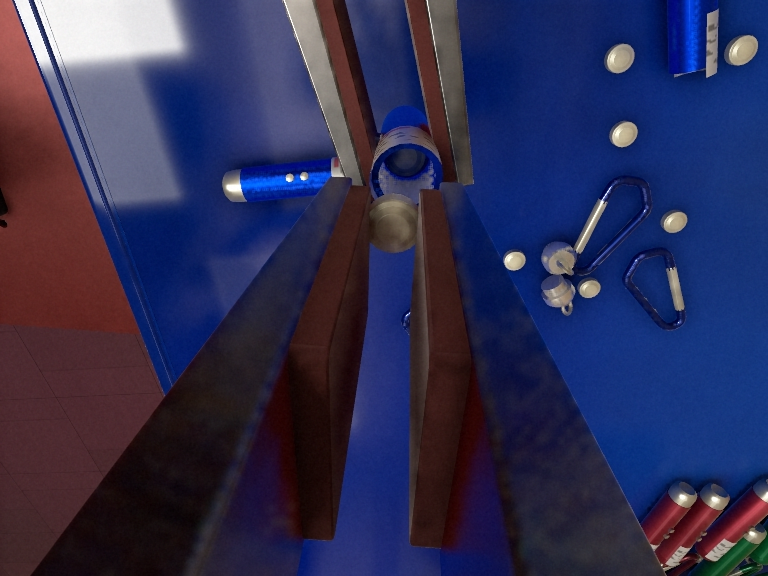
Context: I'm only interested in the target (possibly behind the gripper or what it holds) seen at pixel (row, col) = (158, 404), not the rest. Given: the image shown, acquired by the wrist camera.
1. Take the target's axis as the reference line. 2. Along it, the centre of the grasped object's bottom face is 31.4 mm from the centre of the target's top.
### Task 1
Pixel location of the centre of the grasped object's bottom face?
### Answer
(393, 219)
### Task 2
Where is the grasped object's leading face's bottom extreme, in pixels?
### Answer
(393, 245)
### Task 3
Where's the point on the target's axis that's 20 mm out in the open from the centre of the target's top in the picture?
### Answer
(404, 186)
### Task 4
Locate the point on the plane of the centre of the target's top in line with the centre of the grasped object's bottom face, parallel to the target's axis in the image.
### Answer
(397, 167)
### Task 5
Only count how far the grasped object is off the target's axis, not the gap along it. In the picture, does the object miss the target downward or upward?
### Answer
It misses downward in the picture.
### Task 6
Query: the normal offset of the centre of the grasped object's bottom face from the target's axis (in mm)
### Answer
2.6 mm
